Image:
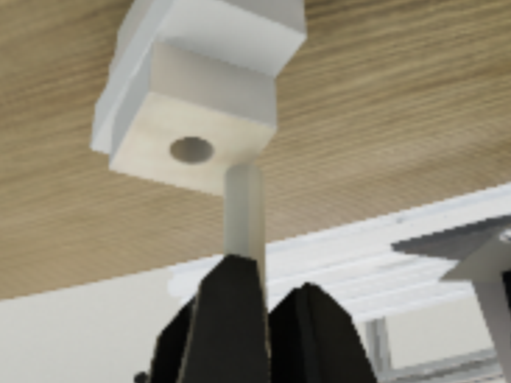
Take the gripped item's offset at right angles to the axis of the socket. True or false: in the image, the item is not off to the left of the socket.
True
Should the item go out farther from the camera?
No
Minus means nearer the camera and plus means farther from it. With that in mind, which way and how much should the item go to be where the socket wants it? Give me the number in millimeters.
-3.8 mm
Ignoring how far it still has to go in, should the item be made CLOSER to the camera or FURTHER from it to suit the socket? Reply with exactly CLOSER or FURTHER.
CLOSER
